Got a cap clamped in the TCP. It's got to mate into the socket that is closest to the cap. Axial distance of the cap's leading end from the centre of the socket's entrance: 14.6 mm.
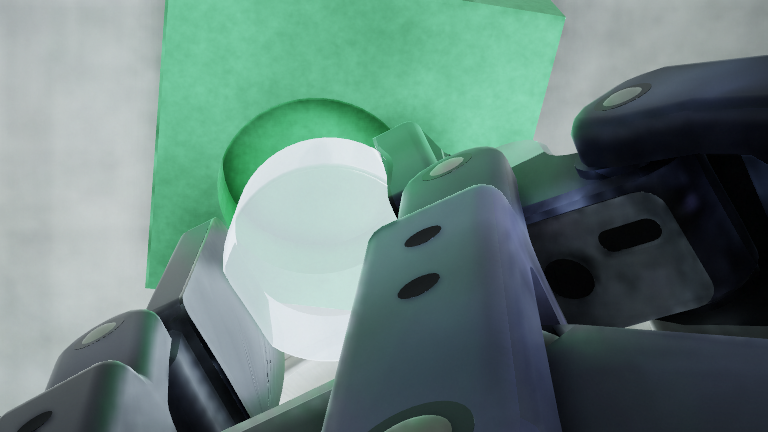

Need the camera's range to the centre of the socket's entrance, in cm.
15.9 cm

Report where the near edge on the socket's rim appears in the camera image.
(313,97)

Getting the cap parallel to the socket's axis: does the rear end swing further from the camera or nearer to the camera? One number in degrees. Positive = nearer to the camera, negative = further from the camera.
-11

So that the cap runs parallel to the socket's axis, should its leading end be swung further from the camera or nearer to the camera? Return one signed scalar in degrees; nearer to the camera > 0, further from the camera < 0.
11

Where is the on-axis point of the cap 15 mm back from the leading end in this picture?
(329,260)

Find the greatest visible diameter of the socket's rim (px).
196 px

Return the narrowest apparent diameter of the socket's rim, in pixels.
175 px

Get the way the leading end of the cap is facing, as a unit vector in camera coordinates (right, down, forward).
[-0.06, -0.28, 0.96]

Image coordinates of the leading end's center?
(329,229)

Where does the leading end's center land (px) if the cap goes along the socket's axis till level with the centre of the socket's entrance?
(327,189)

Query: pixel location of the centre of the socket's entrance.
(316,190)

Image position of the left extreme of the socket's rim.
(217,192)

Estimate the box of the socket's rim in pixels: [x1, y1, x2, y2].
[217, 98, 413, 274]
